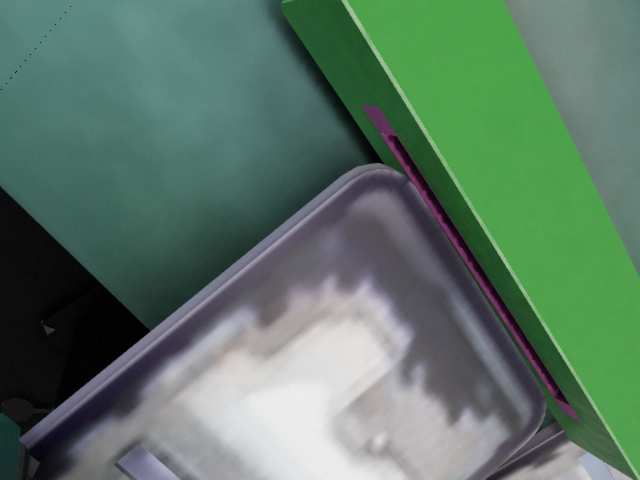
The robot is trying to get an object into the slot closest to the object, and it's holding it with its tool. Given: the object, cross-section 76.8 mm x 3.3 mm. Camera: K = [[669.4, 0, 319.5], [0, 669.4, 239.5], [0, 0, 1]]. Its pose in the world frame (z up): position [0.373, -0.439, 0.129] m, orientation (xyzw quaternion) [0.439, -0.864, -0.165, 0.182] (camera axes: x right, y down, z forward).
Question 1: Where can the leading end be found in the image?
[482, 294]
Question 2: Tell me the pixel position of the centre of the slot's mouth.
[486, 285]
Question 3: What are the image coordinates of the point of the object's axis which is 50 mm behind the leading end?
[287, 461]
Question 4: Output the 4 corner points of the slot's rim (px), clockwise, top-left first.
[381, 133], [396, 136], [571, 406], [554, 397]
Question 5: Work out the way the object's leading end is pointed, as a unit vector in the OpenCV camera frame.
[0.77, -0.63, 0.09]
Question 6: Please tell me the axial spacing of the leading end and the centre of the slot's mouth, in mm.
2.1 mm
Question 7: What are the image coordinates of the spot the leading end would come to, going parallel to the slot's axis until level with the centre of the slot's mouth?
[488, 287]
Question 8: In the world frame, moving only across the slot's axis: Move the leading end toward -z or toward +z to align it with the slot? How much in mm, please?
-z, 0.4 mm
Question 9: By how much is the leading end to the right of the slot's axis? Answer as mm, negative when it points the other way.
0.4
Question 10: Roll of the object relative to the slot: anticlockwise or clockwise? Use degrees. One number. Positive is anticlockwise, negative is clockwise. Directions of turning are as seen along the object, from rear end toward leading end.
0
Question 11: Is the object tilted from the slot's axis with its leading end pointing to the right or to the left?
right
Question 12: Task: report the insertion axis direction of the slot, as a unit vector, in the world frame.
[0.00, -0.93, -0.36]
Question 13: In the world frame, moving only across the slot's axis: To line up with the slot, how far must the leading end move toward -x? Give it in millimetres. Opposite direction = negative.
-0.2
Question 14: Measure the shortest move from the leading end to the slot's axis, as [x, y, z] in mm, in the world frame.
[0.2, 0.2, -0.4]
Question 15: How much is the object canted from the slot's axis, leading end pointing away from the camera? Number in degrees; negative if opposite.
-5
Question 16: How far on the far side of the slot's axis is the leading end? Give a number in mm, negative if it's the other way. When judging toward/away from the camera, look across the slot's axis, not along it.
-0.2
